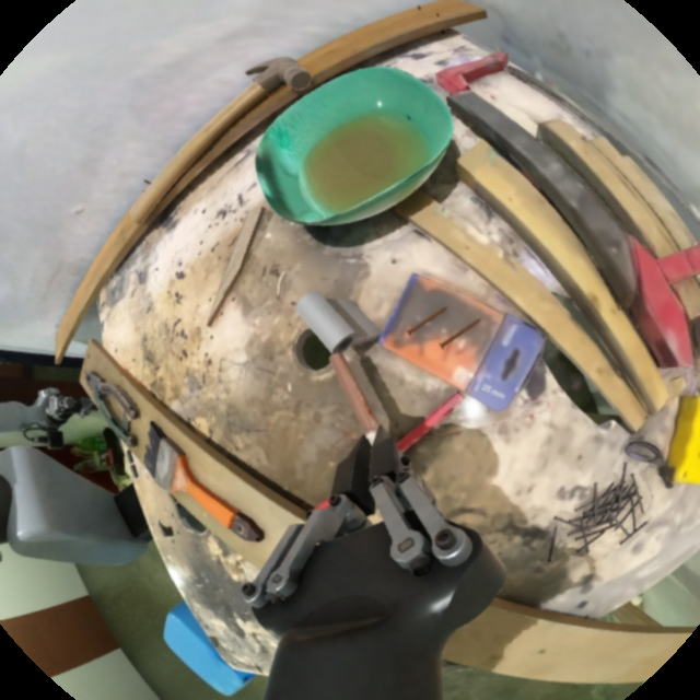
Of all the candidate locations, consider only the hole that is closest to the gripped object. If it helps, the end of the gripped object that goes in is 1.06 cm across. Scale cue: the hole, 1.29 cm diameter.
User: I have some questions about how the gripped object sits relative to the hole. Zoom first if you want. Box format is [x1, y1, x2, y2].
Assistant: [290, 290, 400, 400]
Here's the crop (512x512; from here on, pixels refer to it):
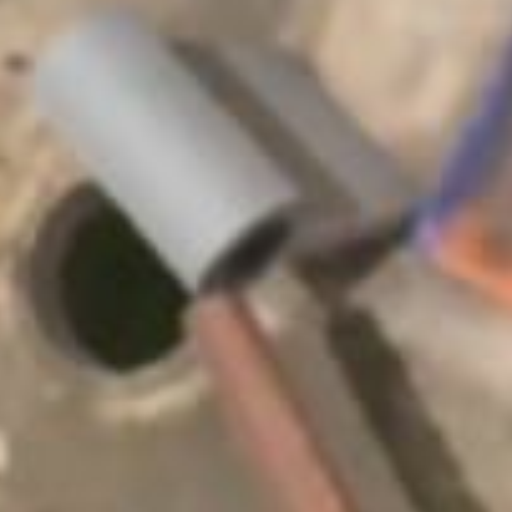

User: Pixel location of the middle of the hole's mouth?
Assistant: [256, 252]

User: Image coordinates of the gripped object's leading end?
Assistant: [211, 303]

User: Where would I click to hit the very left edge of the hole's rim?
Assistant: [221, 281]

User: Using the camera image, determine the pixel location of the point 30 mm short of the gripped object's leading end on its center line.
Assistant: [304, 489]

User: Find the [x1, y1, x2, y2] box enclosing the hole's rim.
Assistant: [220, 219, 291, 283]

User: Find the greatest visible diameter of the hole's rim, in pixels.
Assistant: 89 px

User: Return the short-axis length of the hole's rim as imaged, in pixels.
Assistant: 31 px

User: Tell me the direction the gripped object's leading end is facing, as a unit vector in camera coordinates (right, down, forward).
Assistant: [-0.44, -0.84, 0.33]

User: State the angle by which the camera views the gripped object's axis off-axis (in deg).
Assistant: 71°

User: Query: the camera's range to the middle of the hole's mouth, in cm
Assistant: 20.4 cm

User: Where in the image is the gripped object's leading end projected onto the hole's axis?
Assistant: [264, 262]

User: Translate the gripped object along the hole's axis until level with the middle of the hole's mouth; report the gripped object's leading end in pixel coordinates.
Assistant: [202, 293]

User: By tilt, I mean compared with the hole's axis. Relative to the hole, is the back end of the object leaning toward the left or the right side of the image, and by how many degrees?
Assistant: Toward the left side, 13 degrees

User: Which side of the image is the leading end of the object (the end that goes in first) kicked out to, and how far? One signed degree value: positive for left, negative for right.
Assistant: -13°

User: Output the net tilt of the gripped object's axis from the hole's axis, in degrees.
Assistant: 13°

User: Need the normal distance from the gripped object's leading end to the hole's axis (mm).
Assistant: 9.8 mm
